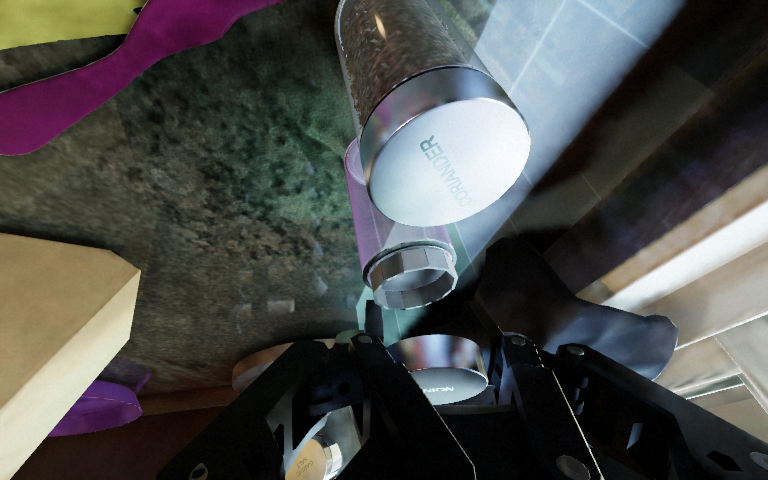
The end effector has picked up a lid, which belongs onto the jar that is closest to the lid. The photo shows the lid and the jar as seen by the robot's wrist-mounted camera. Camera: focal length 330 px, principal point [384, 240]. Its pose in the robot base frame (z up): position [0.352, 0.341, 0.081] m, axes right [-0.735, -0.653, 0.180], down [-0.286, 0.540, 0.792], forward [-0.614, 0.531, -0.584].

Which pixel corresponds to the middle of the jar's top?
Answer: [415, 290]
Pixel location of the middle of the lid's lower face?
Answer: [429, 358]
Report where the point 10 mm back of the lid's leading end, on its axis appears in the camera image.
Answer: [432, 382]
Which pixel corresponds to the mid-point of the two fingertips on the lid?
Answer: [418, 318]
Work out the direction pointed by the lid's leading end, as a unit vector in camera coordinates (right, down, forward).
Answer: [-0.03, -0.74, 0.68]
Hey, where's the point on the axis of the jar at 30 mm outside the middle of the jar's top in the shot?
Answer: [434, 360]
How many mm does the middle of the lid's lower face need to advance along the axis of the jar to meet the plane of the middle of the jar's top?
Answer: 25.0 mm
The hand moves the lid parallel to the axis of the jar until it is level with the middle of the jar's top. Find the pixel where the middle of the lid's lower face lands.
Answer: [415, 304]
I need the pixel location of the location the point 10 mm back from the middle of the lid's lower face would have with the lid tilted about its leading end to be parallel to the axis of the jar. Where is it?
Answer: [435, 382]
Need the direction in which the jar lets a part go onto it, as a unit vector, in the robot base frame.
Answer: [0.00, 0.00, -1.00]
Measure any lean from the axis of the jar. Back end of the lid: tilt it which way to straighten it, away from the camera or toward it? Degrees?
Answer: Away from the camera, 8°
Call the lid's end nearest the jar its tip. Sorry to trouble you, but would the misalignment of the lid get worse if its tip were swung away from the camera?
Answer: Yes
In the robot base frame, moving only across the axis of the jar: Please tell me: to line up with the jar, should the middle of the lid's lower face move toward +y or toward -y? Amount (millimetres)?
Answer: 10.0 mm -y
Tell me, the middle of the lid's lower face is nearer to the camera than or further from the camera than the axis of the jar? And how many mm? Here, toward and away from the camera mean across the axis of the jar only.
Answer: 14.3 mm further
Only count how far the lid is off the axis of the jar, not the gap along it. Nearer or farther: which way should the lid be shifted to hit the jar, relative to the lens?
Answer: Nearer
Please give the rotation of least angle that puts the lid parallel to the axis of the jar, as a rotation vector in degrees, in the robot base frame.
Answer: [1, -11, 0]
